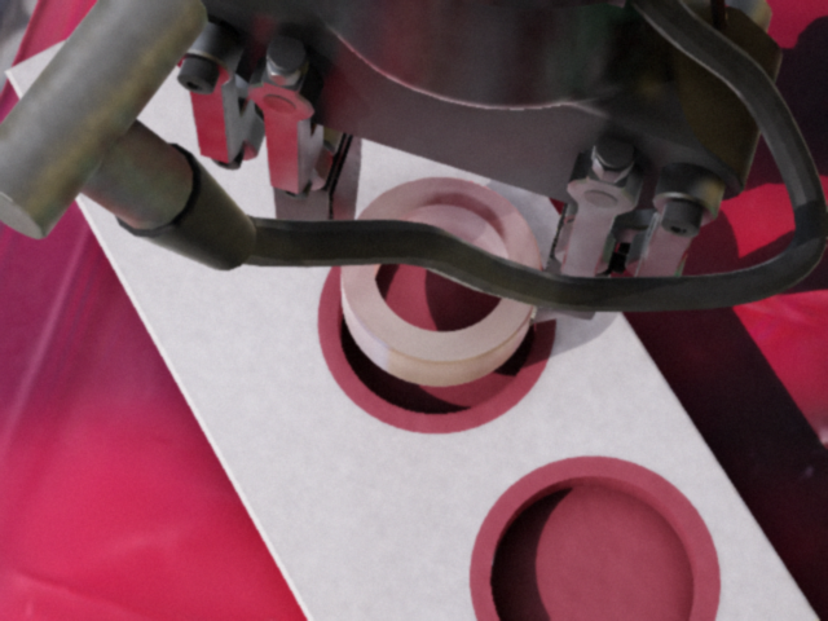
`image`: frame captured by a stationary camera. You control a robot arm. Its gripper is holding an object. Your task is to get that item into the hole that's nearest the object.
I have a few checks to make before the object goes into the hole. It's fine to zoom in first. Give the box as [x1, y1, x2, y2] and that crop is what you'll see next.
[180, 80, 580, 480]
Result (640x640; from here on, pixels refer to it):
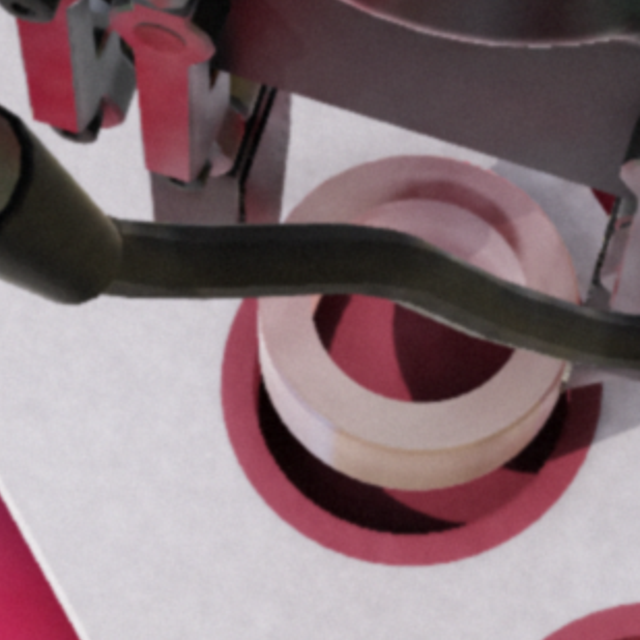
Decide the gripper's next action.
Tilt the object's upper end 4 degrees to the left, pivoting on its lower end. Shift the object 1 mm to the left and 3 mm toward the viewer. Then guide it straight in.
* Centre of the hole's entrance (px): (411, 380)
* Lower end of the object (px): (413, 343)
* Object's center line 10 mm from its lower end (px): (416, 317)
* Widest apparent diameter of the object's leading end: 309 px
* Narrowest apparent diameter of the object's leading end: 289 px
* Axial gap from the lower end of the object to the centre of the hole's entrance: 6 mm
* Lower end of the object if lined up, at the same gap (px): (410, 367)
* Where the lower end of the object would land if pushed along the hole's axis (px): (414, 356)
